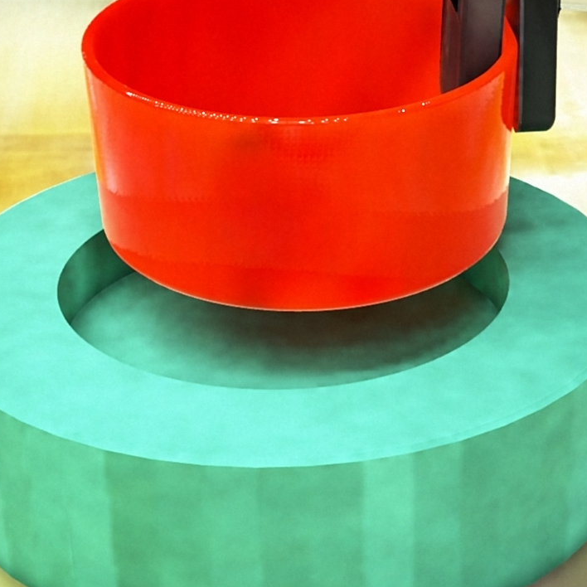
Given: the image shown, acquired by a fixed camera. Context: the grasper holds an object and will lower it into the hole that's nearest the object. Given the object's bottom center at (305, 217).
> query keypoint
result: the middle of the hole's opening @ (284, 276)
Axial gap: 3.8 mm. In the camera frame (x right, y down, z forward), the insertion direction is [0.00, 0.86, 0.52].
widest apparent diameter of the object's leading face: 399 px
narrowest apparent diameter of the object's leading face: 179 px
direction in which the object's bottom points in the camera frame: [0.00, 0.84, 0.54]
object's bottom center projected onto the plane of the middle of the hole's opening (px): (306, 237)
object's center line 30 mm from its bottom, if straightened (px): (301, 57)
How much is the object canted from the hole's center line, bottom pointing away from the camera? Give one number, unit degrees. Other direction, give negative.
1.5
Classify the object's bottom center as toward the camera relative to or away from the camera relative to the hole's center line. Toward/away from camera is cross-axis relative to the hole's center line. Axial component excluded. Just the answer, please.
away
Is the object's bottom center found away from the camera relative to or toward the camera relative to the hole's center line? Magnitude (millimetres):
away, 15 mm
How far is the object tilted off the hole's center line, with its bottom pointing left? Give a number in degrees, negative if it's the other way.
-0.1
